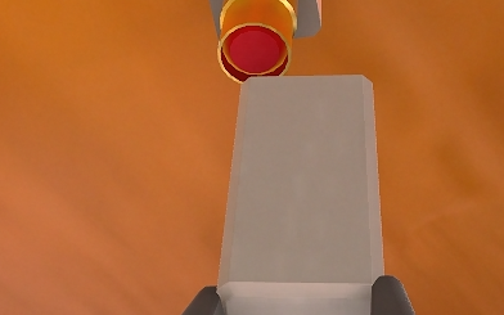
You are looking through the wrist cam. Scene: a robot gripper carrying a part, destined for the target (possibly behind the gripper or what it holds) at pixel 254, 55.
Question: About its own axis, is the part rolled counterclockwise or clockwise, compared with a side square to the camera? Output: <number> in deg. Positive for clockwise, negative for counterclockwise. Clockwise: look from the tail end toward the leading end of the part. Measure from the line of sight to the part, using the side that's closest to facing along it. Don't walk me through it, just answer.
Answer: -3.1
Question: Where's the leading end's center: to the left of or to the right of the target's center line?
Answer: Right
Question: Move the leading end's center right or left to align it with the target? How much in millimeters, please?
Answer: Left, 10.1 mm
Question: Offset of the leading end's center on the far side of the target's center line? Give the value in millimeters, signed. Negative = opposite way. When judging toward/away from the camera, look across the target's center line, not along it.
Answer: 5.6
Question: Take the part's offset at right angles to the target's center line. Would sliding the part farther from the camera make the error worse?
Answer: Yes
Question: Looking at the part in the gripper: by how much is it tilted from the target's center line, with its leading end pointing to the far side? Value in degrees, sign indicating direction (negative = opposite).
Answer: -6.4
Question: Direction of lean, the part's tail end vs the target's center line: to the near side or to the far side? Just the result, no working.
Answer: Far side
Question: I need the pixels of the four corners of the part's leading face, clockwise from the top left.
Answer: (239, 76), (372, 74), (372, 171), (249, 172)
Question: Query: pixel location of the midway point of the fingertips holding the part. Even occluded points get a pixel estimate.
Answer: (305, 313)
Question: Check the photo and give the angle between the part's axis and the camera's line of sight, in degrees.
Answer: 40.9°
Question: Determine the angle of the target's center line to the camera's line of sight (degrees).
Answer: 30.4°
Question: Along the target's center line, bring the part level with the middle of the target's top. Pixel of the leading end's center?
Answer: (308, 85)
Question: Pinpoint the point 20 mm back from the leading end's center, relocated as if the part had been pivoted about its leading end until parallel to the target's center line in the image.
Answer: (306, 201)
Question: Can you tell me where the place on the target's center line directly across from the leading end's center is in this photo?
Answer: (249, 93)
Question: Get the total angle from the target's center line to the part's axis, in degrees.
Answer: 6.4°
